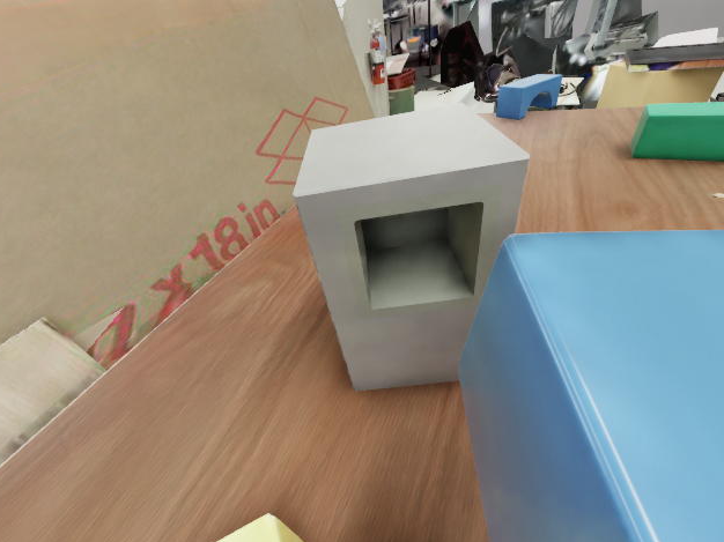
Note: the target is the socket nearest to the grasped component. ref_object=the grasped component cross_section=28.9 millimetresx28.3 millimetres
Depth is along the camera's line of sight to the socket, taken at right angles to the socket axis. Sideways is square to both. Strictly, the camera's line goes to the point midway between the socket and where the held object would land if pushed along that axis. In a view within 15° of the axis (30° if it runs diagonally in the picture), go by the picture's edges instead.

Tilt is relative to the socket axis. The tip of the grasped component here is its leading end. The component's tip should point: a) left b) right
a
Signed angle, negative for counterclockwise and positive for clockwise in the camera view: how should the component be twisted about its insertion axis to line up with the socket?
-6°
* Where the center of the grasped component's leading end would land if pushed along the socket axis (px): (488, 195)
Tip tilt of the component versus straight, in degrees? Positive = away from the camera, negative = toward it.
-3°
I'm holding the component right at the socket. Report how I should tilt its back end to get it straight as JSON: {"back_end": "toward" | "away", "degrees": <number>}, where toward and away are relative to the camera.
{"back_end": "toward", "degrees": 3}
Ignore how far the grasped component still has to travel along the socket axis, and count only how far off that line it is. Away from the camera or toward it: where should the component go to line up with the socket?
Away from it
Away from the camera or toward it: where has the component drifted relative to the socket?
Toward it
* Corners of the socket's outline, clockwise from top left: (353, 220), (484, 200), (473, 296), (370, 310)
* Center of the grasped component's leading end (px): (580, 313)
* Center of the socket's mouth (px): (419, 262)
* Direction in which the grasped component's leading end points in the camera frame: [0.05, -0.72, 0.69]
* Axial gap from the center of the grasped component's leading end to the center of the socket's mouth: 36 mm
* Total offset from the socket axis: 22 mm
